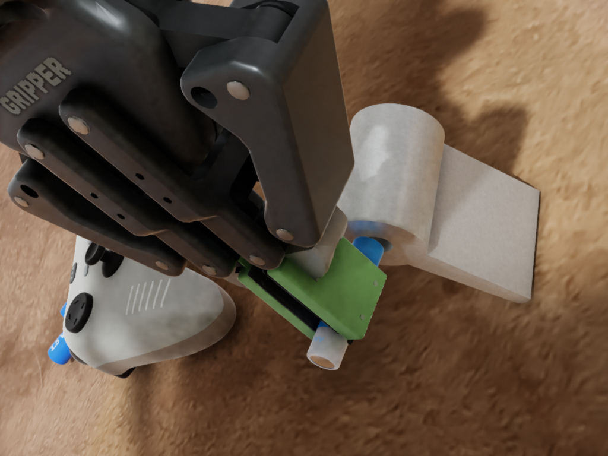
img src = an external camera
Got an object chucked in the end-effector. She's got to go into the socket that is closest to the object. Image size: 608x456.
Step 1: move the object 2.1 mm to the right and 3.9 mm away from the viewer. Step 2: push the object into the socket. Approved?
No. Tilt the object's back end 9 degrees to the right and 5 degrees away from the viewer, pivoting on its leading end. Then make that move, and push it straight in.
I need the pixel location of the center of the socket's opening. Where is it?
(376, 244)
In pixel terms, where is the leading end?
(370, 242)
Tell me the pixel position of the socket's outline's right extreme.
(393, 247)
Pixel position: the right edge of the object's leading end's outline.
(385, 247)
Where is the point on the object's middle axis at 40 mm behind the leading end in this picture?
(327, 349)
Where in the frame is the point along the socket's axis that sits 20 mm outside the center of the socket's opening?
(366, 300)
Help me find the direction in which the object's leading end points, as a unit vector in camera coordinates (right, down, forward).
[0.37, -0.80, 0.48]
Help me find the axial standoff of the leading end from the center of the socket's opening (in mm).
1.5 mm
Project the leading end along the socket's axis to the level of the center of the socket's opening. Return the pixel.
(370, 238)
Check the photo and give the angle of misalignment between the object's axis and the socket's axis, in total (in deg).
11 degrees
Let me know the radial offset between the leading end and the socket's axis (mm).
4.4 mm
